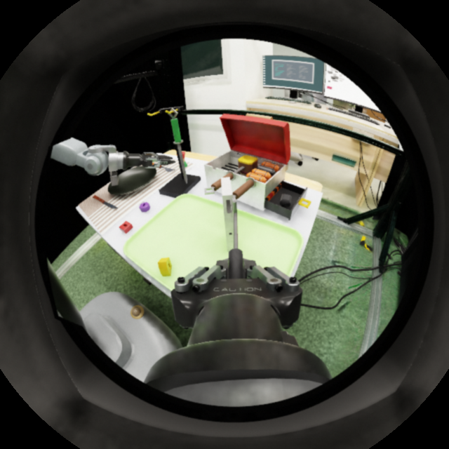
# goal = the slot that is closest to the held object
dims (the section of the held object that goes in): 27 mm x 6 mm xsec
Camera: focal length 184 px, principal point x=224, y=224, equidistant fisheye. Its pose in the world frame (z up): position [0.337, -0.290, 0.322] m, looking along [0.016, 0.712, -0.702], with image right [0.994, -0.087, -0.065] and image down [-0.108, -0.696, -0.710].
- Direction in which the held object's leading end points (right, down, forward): [0.04, -0.64, 0.77]
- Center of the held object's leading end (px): x=235, y=207
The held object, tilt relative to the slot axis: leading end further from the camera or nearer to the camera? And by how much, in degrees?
Further, 5 deg
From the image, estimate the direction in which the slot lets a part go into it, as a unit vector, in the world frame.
[0.04, 1.00, 0.00]
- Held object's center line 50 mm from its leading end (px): x=235, y=226
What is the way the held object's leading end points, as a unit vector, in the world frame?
[0.12, 0.99, -0.08]
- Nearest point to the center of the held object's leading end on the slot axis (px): x=228, y=207
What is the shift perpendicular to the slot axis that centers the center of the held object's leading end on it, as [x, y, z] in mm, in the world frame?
[-10.2, 0.4, -0.3]
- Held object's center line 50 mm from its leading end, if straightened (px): x=238, y=228
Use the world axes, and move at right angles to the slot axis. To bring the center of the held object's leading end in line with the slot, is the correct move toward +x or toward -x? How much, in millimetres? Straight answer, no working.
-x, 10.2 mm
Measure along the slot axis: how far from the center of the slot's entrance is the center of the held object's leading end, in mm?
Hard to tell from this far: roughly 0 to 22 mm. A closer look would settle it.
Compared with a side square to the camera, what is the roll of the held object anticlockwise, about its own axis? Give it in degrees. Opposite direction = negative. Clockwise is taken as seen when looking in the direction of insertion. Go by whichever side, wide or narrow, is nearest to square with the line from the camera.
3
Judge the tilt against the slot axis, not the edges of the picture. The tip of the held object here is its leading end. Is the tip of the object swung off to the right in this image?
Yes.
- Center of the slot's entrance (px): x=228, y=206
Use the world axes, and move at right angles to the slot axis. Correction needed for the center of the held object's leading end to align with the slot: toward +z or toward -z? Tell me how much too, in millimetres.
-z, 0.3 mm
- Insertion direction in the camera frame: [-0.05, -0.70, 0.71]
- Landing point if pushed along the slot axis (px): x=234, y=206
